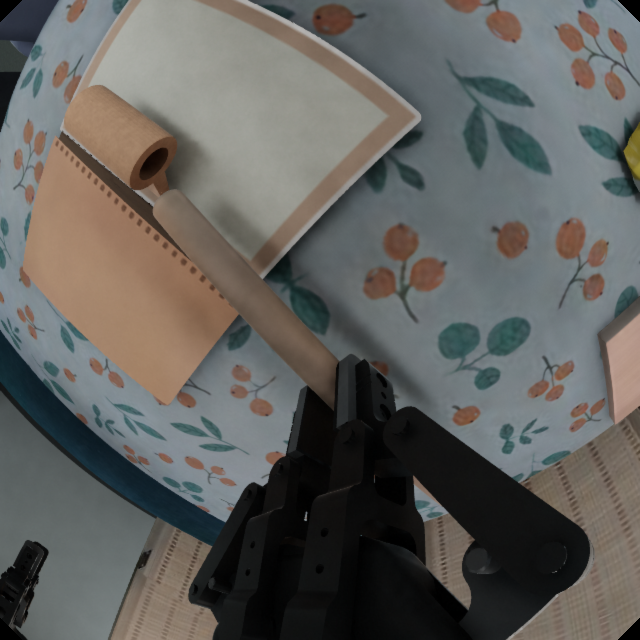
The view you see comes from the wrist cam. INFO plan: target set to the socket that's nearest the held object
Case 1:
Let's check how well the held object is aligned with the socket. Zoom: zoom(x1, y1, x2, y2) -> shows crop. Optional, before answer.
zoom(50, 90, 260, 300)
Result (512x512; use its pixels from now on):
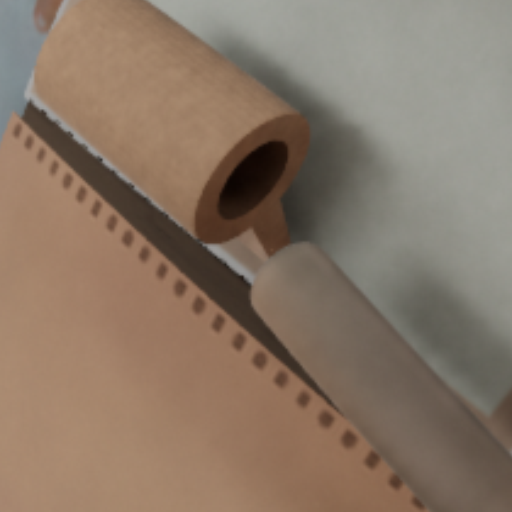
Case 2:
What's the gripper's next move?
Swing the held object's rear end 7 degrees up in the image and 9 degrees farther from the camera, pivoting on its leading end. Move the held object 9 mm up in the image and 5 mm farther from the camera. Then slide it straight in.
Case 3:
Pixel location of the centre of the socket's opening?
[253, 180]
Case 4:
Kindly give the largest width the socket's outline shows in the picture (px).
98 px
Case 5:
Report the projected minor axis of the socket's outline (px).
42 px
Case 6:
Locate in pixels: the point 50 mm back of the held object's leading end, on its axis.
[447, 457]
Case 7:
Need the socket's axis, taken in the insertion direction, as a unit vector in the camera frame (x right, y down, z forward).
[-0.74, -0.62, -0.26]
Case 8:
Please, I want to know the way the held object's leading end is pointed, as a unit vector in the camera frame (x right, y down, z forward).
[-0.68, -0.73, -0.10]
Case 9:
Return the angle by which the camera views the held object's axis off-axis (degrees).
59 degrees
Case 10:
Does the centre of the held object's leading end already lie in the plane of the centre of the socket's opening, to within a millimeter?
no
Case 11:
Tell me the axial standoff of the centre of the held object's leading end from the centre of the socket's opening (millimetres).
19 mm
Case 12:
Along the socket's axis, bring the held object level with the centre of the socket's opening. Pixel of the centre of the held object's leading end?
[213, 212]
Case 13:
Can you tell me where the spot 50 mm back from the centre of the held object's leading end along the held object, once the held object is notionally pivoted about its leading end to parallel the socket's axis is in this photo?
[476, 433]
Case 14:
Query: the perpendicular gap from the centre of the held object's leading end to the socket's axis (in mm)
10 mm
